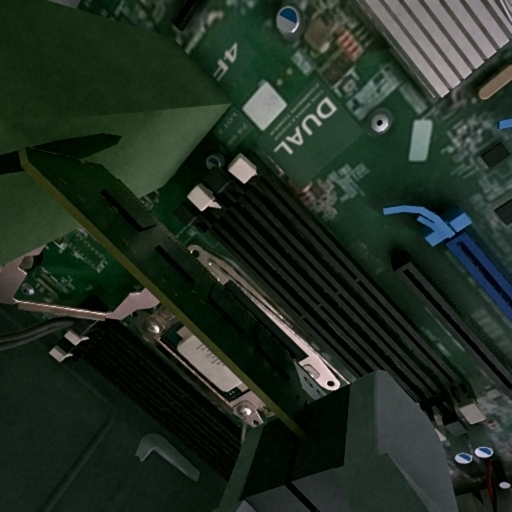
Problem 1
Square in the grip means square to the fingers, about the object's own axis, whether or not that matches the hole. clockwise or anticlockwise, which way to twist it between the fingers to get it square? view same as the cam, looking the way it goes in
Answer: anticlockwise
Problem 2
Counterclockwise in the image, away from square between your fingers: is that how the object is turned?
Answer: No
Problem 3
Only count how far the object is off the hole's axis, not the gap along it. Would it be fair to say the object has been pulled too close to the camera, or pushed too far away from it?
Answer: pulled
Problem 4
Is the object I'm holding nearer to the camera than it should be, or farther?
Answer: It's nearer than it should be.
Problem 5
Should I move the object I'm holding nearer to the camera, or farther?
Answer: I should move it farther.
